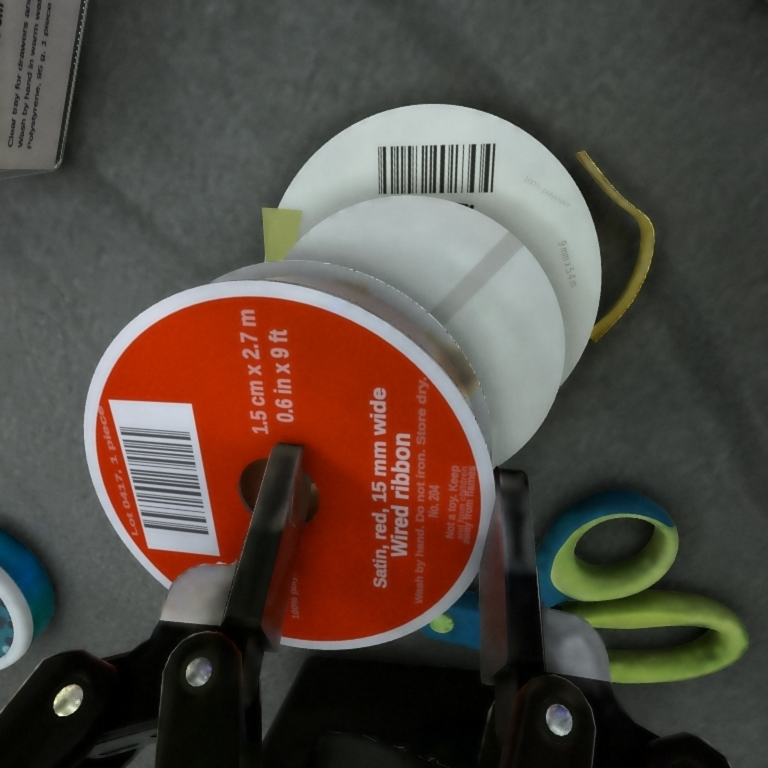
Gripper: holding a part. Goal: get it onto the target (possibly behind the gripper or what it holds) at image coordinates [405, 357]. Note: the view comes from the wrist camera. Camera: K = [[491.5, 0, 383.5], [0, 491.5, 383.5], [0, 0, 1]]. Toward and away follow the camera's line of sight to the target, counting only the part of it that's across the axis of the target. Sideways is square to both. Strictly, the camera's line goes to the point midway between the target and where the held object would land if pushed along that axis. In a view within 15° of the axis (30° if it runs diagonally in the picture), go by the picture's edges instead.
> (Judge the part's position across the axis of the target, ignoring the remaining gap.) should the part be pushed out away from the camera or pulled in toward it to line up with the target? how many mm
pulled in toward the camera, 33 mm
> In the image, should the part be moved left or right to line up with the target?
Right
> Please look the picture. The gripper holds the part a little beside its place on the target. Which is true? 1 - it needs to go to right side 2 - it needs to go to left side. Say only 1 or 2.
1
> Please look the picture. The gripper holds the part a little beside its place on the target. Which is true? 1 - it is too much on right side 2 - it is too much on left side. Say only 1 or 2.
2
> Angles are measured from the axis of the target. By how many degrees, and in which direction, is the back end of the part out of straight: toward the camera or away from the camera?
4°, away from the camera
